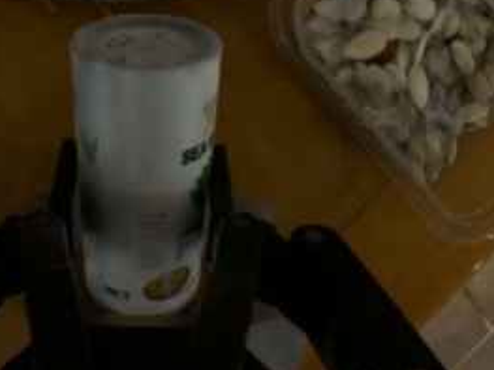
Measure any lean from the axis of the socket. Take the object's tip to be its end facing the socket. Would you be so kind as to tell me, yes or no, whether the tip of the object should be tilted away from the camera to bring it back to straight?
No
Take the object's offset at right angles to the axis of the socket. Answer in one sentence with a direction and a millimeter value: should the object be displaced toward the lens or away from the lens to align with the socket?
It should be displaced 5.2 mm away from the lens.
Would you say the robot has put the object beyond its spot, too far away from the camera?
No
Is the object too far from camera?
No
